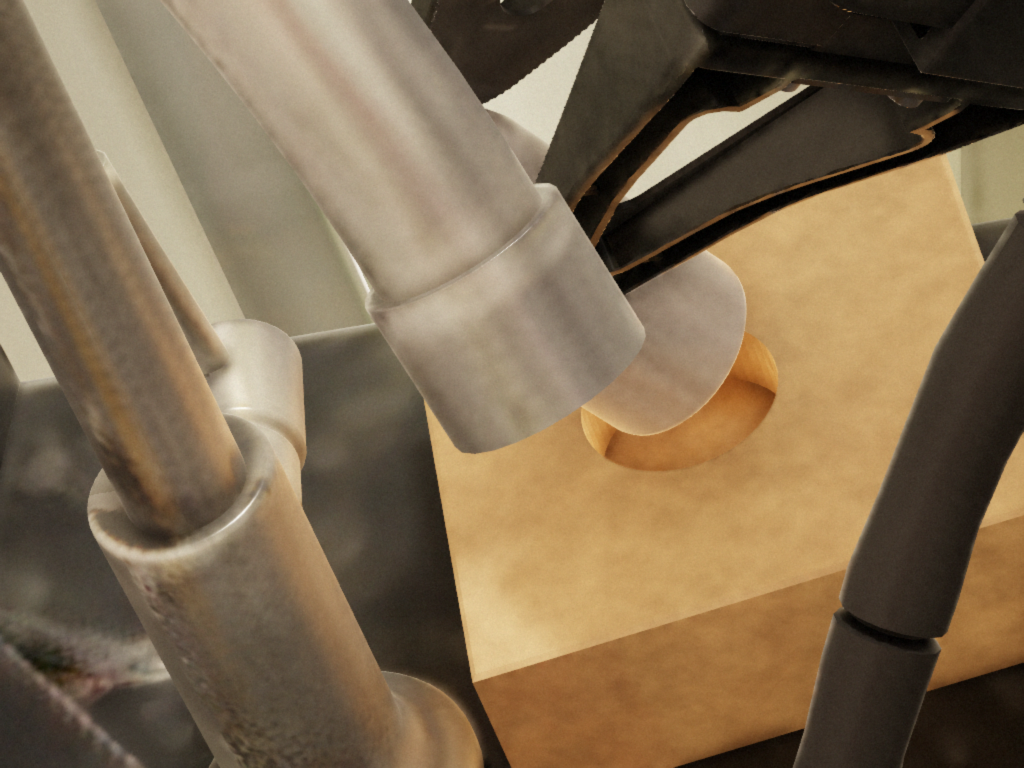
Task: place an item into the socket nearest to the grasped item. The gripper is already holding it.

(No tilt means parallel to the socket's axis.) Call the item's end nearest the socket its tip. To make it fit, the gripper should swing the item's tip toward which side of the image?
Left
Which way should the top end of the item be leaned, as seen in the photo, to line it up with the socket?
Right
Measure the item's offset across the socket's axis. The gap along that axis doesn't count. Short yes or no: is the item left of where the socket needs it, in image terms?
No
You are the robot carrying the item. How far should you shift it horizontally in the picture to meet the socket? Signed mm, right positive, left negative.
-2.1 mm
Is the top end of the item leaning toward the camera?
Yes
